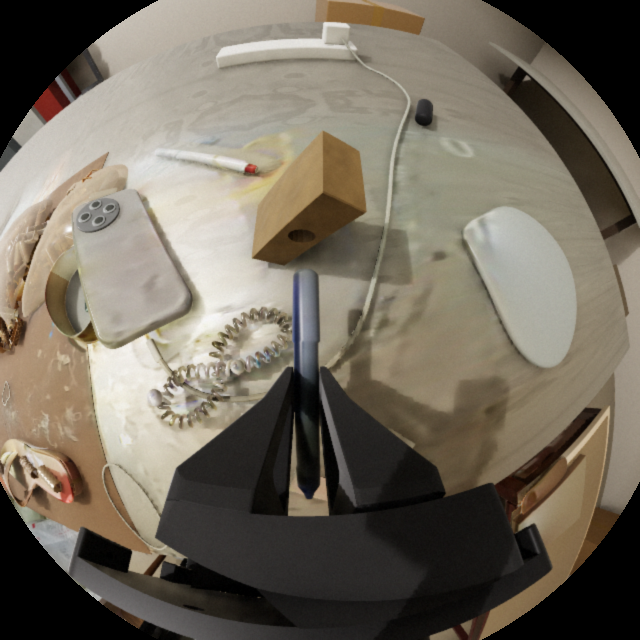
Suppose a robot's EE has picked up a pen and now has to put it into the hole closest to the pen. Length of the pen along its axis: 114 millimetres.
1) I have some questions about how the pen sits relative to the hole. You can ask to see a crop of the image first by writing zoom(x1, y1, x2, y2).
zoom(190, 180, 390, 380)
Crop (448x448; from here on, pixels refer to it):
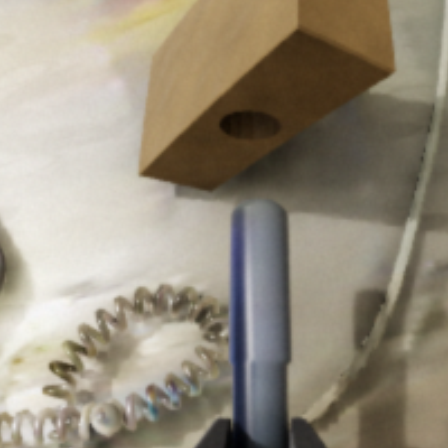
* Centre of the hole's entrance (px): (250, 126)
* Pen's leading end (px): (259, 206)
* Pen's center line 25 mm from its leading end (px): (259, 316)
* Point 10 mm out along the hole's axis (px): (249, 161)
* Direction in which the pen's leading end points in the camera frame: [-0.01, -0.98, 0.17]
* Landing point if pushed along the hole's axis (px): (262, 113)
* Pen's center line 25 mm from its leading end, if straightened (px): (258, 316)

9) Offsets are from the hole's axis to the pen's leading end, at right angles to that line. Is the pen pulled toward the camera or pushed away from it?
pulled
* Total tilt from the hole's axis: 1 deg
